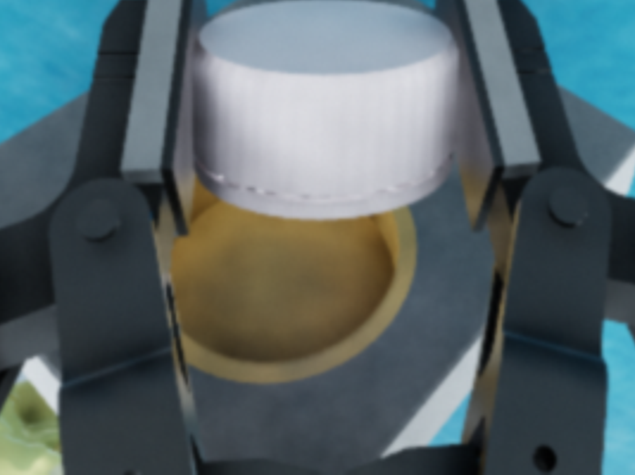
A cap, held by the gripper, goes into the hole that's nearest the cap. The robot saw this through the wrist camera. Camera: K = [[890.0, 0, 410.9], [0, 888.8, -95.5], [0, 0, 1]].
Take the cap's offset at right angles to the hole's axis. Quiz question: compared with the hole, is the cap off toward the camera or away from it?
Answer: Toward it

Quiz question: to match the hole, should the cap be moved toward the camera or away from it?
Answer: Away from it

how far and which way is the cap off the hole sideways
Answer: 8.5 mm right

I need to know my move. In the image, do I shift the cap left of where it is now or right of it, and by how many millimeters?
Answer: Left of it, 8.5 mm

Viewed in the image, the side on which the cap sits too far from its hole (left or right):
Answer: Right

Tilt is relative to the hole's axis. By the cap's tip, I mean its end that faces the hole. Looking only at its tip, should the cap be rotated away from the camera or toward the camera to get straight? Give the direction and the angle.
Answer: Away from the camera, 26°

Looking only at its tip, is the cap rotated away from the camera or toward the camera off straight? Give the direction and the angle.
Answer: Toward the camera, 26°

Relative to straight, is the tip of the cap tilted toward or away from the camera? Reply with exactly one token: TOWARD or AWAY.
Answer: TOWARD
